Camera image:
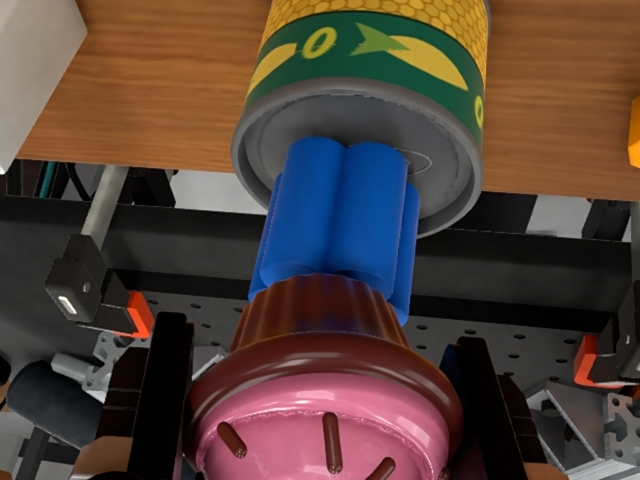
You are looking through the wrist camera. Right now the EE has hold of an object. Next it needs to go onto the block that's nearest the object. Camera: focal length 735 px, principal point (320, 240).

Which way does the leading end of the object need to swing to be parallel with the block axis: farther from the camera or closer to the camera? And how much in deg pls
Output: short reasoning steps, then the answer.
If it were straight, the object would be seen about 65° from end-on
It's seen about 49° from end-on
Its rear end leans 65 - 49 = 16° closer to the camera, so its leading end points farther from the camera
Final answer: Closer, 16°
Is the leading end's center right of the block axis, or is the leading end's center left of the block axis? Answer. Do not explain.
Left
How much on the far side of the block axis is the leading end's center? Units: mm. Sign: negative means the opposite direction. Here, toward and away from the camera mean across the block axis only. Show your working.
Leading end at (317, 326), block at (326, 305)
Gap along the axis ≈ 11.0 mm
Pushed straight on, it lands at (325, 280)
Its miss has a component of 24.0 px closer to the camera
Scale that way ≈ 2.04 px/mm
Offset = 24.0 / 2.04 = 11.8 mm
Final answer: -11.8
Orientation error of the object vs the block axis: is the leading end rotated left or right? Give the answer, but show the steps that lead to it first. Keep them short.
Leading end at (317, 326)
30 mm back along its center line: (322, 453)
If it were straight, that would be at (293, 469)
The difference has a component of 25.1 px right
At about 5.43 px/mm, that's 25.1 / 5.43 = 4.6 mm
Its rear end leans asin(4.6 / 30) = 9° that way, so its leading end points left
Final answer: Left
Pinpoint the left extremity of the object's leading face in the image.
(237, 321)
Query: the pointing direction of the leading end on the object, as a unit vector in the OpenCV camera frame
[-0.03, -0.68, 0.74]
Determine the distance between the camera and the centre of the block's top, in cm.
17.1 cm
